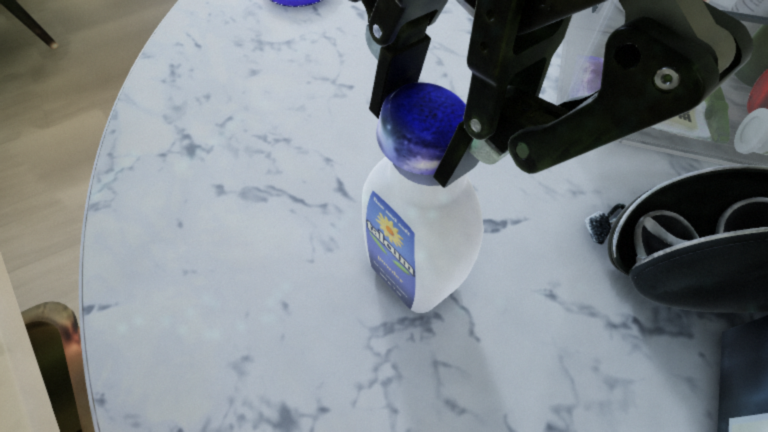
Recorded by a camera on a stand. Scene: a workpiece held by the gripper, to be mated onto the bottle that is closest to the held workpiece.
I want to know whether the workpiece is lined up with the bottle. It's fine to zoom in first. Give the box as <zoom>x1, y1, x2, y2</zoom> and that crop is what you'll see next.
<zoom>350, 60, 520, 230</zoom>
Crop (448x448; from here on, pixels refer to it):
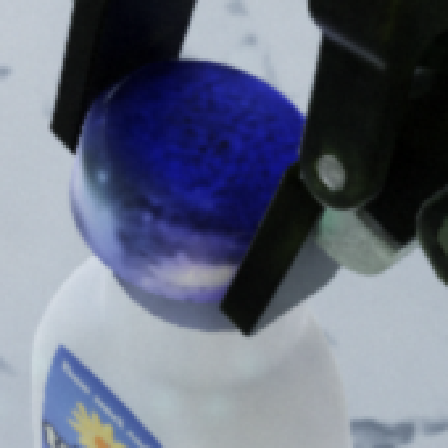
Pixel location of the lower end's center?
[185, 206]
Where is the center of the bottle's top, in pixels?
[212, 243]
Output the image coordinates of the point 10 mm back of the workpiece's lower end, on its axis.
[199, 167]
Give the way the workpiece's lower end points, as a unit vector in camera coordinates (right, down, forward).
[-0.16, 0.47, 0.86]
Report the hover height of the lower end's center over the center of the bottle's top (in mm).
4.0
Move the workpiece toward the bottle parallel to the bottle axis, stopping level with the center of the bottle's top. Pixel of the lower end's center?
[183, 221]
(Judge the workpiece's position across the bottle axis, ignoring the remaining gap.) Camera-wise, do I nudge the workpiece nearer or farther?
nearer
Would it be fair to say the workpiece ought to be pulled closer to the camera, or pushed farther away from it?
pulled
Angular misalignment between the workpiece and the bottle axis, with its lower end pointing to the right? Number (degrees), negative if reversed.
-9
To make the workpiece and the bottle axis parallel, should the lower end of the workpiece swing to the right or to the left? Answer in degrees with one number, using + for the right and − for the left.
9
